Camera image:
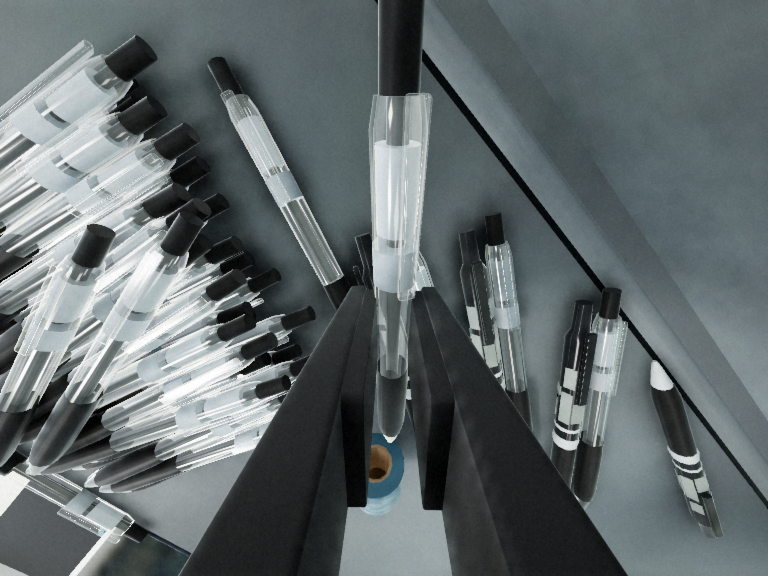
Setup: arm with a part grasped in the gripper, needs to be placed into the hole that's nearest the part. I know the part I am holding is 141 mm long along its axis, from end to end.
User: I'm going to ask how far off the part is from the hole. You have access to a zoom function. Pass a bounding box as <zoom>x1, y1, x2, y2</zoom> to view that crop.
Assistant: <zoom>350, 400, 450, 500</zoom>
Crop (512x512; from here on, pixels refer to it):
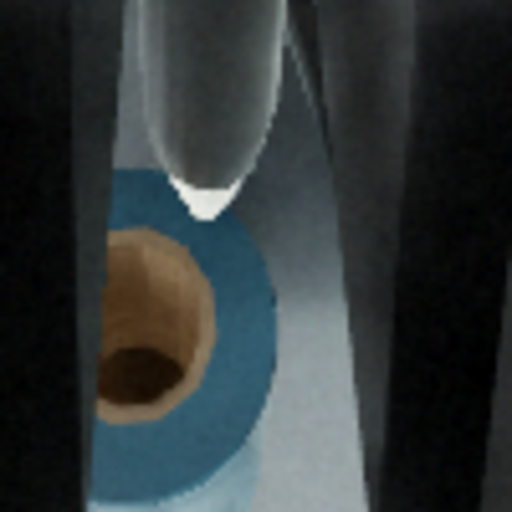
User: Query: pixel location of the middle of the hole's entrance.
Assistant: [130, 321]
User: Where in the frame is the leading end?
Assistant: [206, 206]
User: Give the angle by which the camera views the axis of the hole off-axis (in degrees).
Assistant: 16.4
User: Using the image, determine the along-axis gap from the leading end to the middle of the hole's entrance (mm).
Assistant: 2
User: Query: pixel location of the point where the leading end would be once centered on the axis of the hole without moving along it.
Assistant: [129, 314]
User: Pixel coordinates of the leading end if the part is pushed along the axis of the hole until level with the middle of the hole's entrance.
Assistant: [205, 214]
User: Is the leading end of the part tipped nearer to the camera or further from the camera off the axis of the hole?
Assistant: nearer
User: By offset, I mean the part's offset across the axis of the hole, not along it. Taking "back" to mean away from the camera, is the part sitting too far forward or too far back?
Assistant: too far back
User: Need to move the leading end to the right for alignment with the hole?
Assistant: no
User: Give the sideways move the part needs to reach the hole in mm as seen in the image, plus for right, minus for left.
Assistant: -7 mm
